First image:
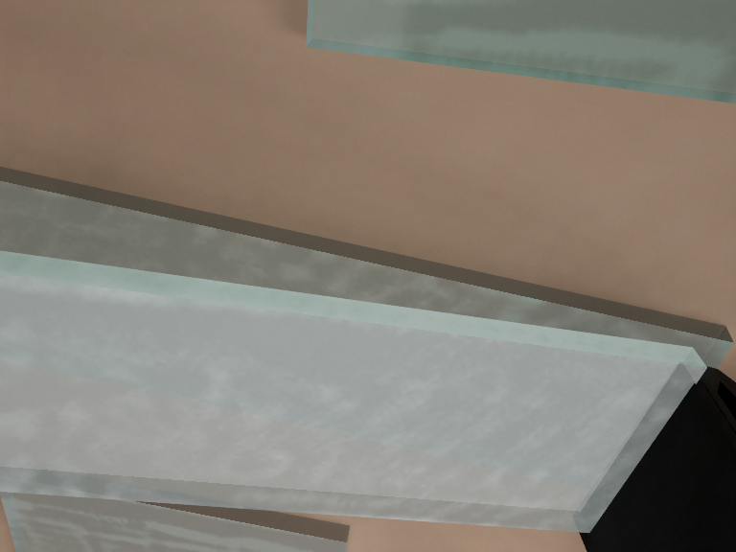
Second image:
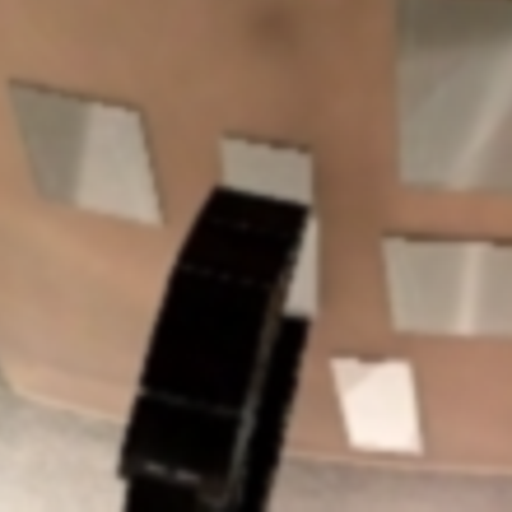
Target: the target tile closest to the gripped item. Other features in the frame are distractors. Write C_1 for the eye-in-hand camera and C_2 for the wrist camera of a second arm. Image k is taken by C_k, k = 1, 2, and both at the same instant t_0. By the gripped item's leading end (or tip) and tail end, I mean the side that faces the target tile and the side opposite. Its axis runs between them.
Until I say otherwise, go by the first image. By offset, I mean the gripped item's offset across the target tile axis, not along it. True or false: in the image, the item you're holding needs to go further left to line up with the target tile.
False
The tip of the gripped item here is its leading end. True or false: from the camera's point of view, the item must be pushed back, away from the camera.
True
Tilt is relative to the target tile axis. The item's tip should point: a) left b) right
b
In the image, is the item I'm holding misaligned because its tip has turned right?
No
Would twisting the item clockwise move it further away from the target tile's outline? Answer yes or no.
Yes
